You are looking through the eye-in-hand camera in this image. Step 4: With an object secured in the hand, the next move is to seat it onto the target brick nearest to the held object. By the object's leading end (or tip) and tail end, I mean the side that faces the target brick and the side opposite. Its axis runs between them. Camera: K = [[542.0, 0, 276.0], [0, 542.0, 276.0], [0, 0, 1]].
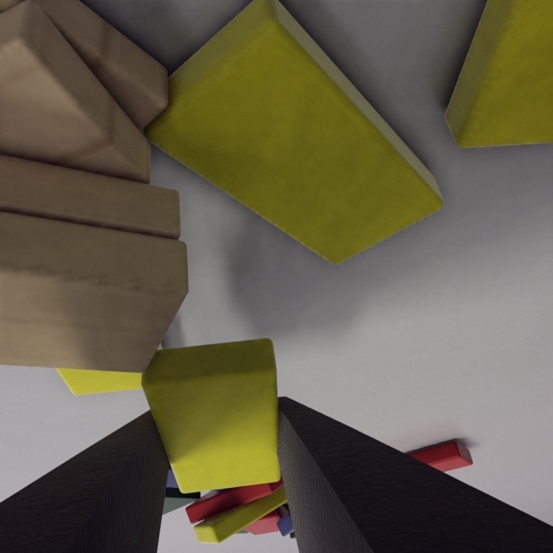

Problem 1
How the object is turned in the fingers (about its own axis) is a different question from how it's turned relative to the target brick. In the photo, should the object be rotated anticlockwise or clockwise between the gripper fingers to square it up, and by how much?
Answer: It should be rotated 2° clockwise between the fingers.
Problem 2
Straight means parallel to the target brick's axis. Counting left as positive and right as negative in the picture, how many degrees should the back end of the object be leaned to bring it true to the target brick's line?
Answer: -2°
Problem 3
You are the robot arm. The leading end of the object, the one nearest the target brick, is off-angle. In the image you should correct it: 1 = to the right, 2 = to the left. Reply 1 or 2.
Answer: 2
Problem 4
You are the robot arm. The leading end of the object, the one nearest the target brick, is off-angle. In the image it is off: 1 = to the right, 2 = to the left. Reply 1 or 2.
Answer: 1
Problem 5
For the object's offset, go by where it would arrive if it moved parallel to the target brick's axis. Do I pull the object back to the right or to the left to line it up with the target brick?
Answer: left
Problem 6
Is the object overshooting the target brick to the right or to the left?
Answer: right
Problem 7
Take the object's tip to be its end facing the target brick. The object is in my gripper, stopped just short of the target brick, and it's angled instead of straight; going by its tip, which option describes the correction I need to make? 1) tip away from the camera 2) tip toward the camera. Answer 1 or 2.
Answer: 2
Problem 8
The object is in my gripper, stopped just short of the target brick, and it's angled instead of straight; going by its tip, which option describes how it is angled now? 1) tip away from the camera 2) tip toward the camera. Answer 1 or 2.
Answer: 1
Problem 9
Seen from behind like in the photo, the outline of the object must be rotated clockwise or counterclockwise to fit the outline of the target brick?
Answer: clockwise
